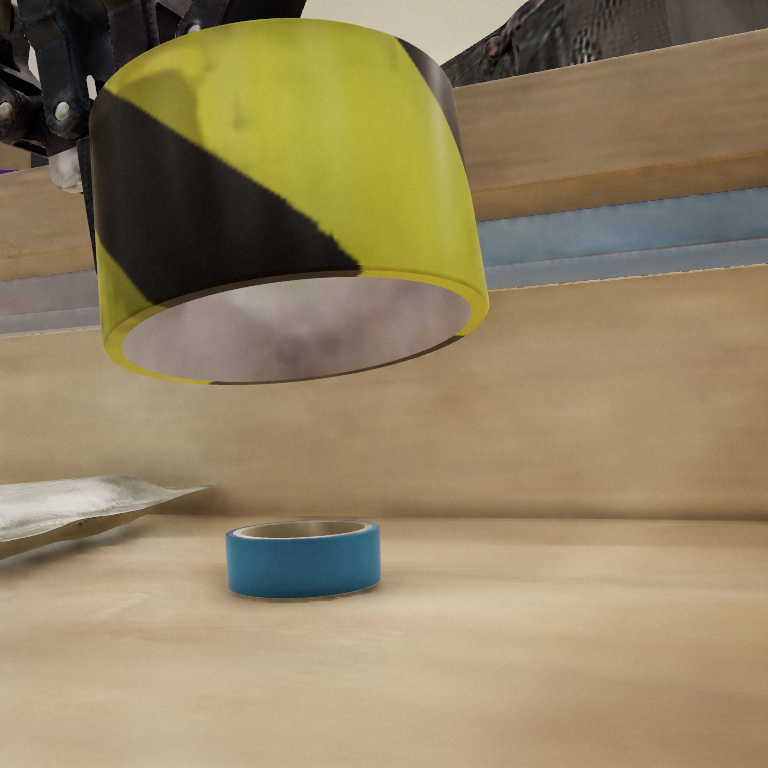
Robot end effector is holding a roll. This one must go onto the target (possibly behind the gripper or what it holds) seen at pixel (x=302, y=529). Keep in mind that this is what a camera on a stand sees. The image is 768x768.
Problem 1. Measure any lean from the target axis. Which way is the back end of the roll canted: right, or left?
It's canted left.

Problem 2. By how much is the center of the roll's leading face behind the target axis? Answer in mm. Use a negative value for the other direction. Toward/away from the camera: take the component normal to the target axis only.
1.3

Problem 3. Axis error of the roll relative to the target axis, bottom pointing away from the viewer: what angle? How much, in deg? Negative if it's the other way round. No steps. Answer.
-11

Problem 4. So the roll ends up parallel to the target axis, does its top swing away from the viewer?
No

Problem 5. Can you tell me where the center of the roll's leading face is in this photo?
(300, 338)

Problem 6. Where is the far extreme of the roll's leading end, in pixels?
(304, 381)

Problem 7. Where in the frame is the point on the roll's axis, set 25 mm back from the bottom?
(289, 235)

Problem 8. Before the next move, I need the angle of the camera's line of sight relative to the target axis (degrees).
83

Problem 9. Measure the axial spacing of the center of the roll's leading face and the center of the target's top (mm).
43.0

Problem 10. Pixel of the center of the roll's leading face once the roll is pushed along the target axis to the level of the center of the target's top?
(307, 528)
